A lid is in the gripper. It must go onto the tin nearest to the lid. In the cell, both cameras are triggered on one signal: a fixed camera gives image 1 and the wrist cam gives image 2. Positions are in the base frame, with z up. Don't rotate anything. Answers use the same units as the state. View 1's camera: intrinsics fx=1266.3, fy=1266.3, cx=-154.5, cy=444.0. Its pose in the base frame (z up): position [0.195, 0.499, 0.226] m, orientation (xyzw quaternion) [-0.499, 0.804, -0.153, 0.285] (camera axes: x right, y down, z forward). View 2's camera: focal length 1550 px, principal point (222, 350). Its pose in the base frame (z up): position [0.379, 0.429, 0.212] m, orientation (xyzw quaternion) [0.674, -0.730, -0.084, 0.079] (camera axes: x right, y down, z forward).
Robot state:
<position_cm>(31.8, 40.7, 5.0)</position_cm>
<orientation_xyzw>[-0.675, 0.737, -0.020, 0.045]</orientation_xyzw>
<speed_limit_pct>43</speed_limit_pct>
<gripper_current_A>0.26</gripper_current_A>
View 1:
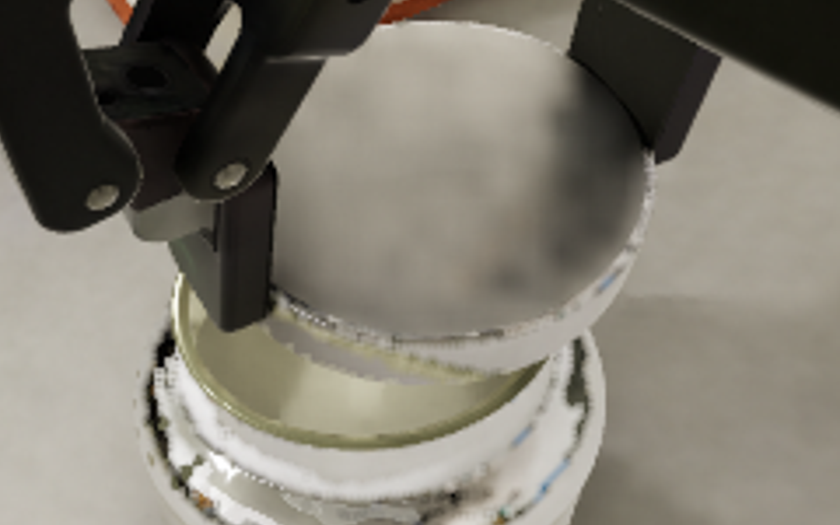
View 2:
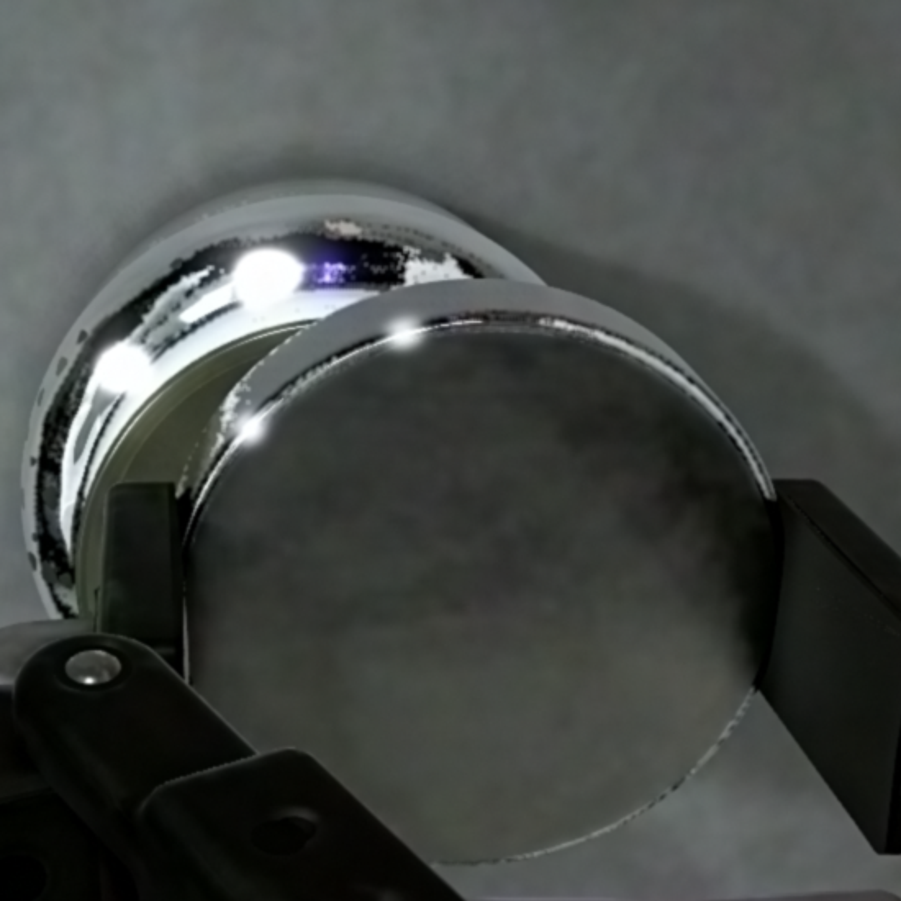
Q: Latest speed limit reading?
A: 43%
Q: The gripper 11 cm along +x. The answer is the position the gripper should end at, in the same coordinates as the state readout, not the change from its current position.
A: (42.8, 40.7, 5.0)
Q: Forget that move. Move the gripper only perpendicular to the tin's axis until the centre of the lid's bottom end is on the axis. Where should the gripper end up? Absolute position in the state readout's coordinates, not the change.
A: (31.4, 42.0, 5.0)
